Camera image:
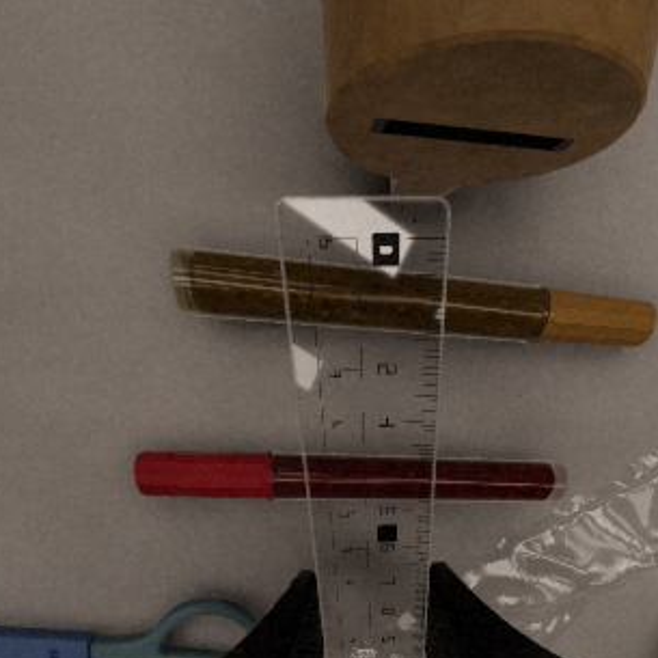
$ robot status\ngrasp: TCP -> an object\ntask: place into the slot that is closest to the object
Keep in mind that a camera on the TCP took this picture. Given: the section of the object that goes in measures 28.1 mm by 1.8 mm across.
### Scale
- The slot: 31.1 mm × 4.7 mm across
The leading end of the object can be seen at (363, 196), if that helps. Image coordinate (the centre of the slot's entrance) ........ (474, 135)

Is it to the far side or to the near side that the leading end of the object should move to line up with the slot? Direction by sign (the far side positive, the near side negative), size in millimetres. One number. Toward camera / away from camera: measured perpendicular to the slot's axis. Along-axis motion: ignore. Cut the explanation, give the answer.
11.0
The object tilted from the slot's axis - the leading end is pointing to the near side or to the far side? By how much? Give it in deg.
5° to the near side
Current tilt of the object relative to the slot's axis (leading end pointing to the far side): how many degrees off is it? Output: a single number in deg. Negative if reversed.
-5
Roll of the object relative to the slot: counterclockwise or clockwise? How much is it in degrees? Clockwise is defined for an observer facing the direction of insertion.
7° counterclockwise
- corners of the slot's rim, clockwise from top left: (387, 119), (566, 139), (550, 150), (381, 132)
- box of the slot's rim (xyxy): [381, 119, 566, 150]
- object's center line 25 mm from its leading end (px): (367, 365)
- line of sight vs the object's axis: 81°
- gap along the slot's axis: 10.7 mm
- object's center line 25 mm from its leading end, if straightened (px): (364, 366)
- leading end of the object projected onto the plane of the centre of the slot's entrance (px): (362, 104)
